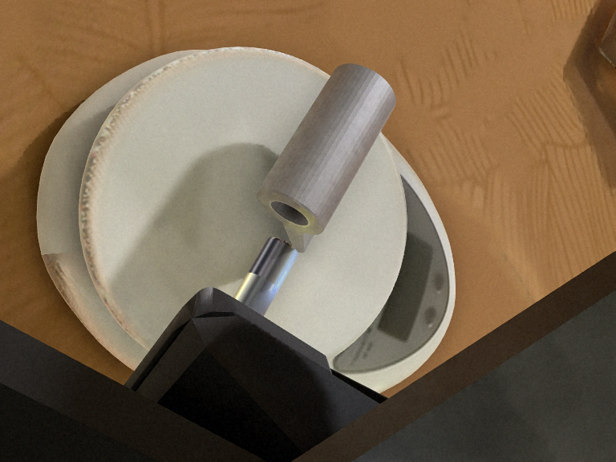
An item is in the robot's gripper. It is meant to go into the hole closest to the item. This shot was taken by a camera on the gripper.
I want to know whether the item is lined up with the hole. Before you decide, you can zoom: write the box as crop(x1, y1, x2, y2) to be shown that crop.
crop(240, 180, 390, 330)
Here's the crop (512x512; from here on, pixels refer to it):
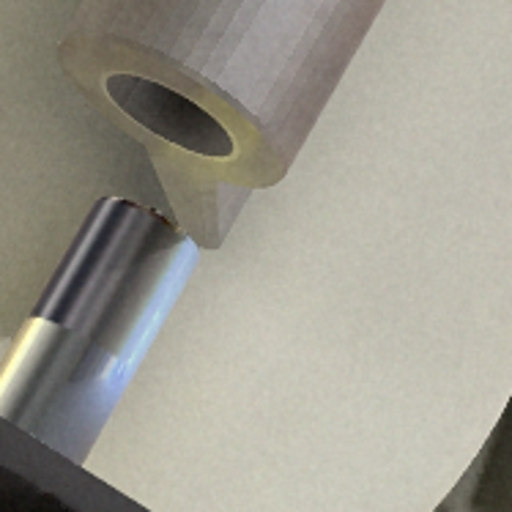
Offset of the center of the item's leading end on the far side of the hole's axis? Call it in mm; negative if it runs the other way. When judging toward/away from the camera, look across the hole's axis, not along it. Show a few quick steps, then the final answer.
Leading end at [154, 214], hole at [168, 115]
Gap along the axis ≈ 5.4 mm
Pushed straight in, it lands at [186, 161]
Its miss has a component of 30.6 px to the far side
Scale that way ≈ 3.73 px/mm
Offset = 30.6 / 3.73 = 8.2 mm
Answer: 8.2
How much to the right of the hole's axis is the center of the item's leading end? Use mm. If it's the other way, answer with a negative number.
3.2
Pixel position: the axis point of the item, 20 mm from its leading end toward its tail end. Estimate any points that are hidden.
[33, 424]
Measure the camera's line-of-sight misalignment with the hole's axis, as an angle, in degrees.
72°
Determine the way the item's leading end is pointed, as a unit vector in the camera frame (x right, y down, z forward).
[0.47, -0.83, 0.31]
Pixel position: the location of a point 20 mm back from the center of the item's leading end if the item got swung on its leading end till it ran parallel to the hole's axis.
[30, 422]
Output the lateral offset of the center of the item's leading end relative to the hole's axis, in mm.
8.8 mm
